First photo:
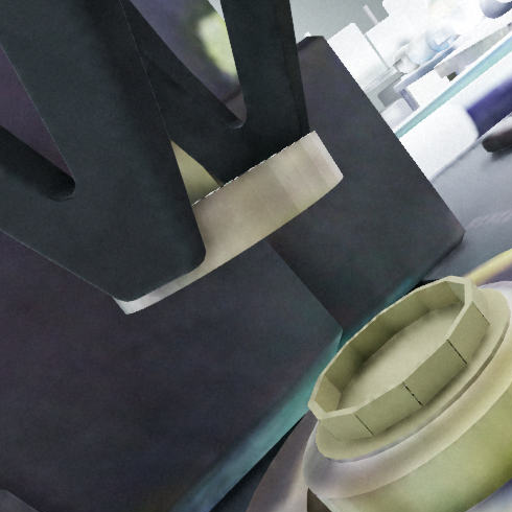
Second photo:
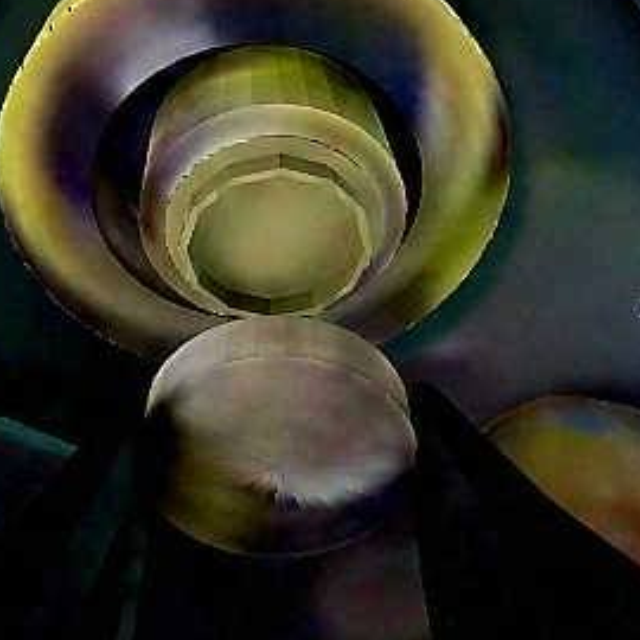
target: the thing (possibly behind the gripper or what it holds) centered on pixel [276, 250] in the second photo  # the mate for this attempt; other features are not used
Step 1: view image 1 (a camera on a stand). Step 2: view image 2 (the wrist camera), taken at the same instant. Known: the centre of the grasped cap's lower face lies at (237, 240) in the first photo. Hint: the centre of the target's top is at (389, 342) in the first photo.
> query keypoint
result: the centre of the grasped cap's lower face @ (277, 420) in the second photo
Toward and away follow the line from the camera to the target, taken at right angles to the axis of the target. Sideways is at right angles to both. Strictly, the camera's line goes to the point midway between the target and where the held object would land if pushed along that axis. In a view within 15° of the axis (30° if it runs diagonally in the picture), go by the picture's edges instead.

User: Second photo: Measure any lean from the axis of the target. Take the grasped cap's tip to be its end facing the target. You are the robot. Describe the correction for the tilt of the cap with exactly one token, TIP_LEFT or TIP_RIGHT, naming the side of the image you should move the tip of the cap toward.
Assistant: TIP_LEFT

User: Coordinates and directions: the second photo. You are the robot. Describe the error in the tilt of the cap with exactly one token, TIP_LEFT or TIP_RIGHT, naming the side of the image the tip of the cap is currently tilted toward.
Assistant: TIP_RIGHT

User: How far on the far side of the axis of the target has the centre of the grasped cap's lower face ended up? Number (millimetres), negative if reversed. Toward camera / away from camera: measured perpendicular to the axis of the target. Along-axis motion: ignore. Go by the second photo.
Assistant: 11

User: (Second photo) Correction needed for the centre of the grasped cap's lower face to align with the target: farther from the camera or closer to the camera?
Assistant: Closer

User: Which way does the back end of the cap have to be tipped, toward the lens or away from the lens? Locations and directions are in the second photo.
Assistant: Away from the lens

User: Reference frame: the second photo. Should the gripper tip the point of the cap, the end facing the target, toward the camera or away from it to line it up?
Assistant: Toward the camera

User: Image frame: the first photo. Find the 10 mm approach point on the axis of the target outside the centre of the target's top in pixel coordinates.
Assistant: (351, 297)

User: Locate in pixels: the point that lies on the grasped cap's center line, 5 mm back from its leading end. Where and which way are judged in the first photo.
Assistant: (219, 214)

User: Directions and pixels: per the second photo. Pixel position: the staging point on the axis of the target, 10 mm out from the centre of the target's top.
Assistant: (280, 288)

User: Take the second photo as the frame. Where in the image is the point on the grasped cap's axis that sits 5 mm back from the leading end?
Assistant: (277, 446)

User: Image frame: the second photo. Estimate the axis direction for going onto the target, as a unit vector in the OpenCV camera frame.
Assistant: [-0.05, -0.51, 0.86]

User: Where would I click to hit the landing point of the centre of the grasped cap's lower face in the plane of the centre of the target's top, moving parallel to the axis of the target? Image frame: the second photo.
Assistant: (268, 296)

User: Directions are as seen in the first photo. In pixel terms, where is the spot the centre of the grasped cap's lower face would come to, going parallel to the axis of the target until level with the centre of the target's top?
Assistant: (345, 361)

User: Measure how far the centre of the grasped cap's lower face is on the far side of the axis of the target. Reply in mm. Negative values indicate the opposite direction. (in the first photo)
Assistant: 8

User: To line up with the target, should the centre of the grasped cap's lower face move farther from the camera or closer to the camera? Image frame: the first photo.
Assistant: Closer
